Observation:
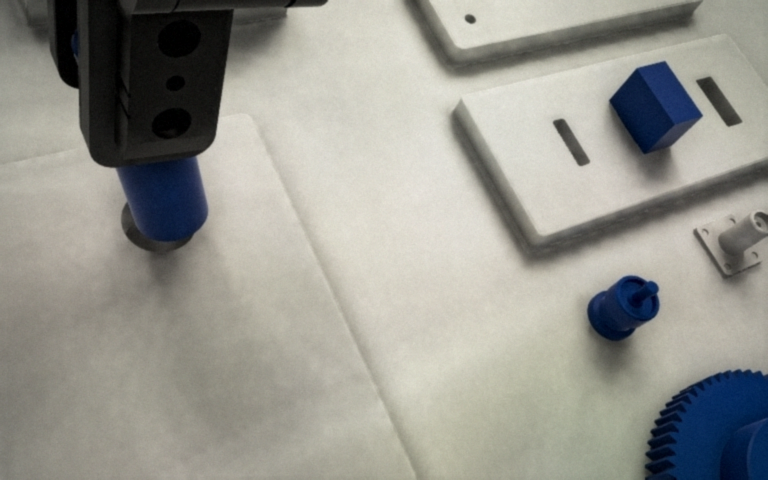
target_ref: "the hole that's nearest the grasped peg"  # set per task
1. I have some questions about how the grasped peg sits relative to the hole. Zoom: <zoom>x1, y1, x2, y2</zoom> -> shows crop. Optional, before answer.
<zoom>90, 160, 250, 320</zoom>
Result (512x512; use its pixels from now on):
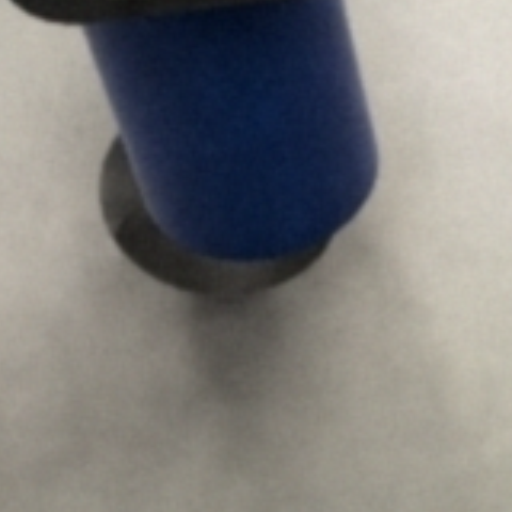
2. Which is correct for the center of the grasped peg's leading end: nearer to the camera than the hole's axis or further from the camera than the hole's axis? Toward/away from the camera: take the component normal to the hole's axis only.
Nearer
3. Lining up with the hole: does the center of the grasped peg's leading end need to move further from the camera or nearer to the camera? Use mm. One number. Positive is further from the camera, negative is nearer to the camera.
2.4
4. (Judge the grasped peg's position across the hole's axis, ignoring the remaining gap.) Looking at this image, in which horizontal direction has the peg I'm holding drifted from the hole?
To the right.
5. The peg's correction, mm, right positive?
-2.6 mm
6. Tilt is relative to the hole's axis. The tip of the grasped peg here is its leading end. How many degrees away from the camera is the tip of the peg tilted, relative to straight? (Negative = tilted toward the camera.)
-10.0°
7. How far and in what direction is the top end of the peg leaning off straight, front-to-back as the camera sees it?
10.0° away from the camera
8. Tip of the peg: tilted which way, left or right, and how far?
12.7° to the right
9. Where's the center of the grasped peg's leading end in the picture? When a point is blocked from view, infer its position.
(262,172)
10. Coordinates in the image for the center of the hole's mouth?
(223,189)
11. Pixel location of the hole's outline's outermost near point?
(216,295)
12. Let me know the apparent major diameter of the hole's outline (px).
244 px
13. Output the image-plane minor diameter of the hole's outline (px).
205 px
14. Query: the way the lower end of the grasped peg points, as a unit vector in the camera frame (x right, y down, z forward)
[-0.04, 0.60, 0.80]
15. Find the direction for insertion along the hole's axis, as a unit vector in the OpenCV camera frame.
[-0.27, 0.45, 0.85]
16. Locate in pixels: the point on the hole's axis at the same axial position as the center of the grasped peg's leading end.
(226,139)
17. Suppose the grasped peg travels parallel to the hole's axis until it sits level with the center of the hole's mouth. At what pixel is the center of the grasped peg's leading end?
(258,221)
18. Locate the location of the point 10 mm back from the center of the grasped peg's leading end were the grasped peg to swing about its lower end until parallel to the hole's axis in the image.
(268,100)
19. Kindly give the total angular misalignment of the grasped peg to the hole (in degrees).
16.1°
